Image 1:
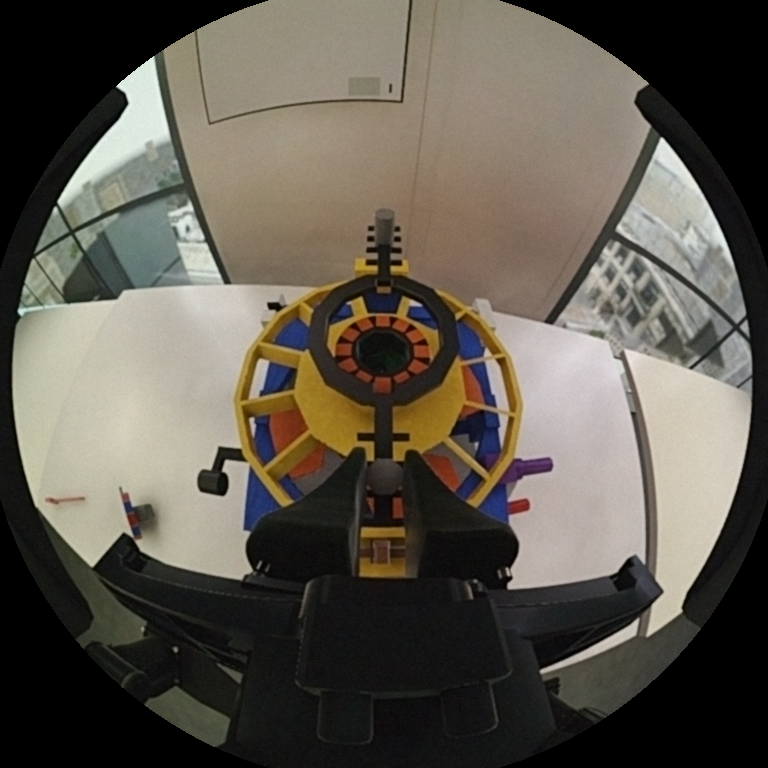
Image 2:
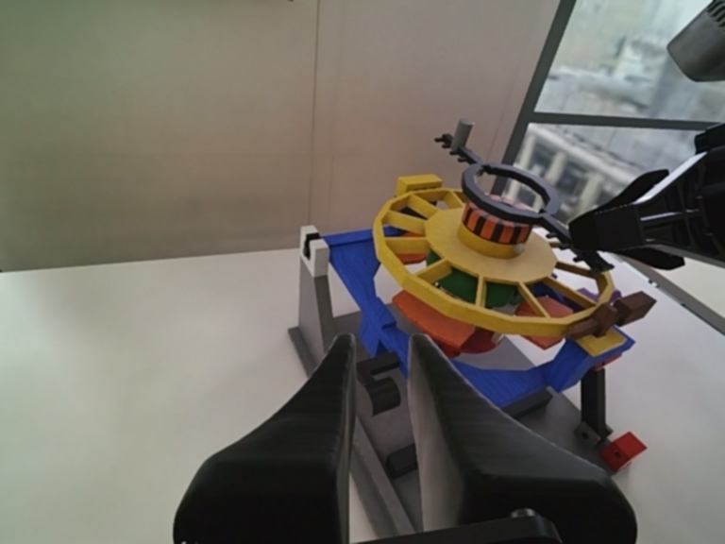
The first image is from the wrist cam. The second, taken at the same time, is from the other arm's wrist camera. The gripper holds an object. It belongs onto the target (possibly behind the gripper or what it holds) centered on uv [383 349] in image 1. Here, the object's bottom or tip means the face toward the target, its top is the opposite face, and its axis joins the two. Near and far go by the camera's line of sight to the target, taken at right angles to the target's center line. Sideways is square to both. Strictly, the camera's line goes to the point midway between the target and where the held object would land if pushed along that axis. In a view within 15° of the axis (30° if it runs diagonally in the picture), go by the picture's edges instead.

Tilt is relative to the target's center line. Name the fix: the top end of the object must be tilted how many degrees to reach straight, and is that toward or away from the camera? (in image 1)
7 degrees away from the camera
